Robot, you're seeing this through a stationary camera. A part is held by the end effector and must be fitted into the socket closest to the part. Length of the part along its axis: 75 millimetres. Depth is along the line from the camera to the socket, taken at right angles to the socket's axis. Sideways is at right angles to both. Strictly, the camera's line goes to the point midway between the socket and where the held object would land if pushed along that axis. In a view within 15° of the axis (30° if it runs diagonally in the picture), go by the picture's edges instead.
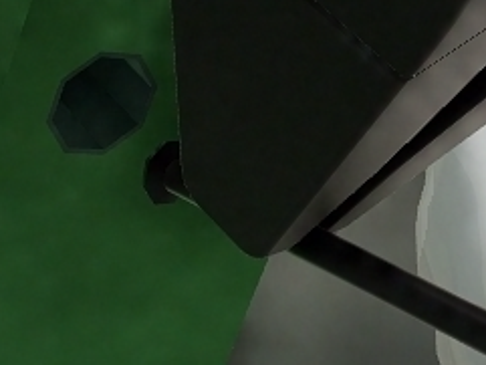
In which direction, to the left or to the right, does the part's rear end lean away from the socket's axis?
Right
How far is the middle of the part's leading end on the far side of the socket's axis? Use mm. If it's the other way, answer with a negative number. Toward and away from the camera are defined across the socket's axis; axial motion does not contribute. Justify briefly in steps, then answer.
Leading end at [164, 169], socket at [102, 103]
Gap along the axis ≈ 12.2 mm
Pushed straight in, it lands at [104, 104]
Its miss has a component of 1.4 px further from the camera
Scale that way ≈ 7.25 px/mm
Offset = 1.4 / 7.25 = 0.2 mm
Answer: 0.2
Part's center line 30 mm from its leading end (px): [406, 292]
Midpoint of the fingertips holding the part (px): [259, 222]
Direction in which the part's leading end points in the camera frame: [-0.60, -0.22, 0.77]
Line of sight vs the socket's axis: 43°
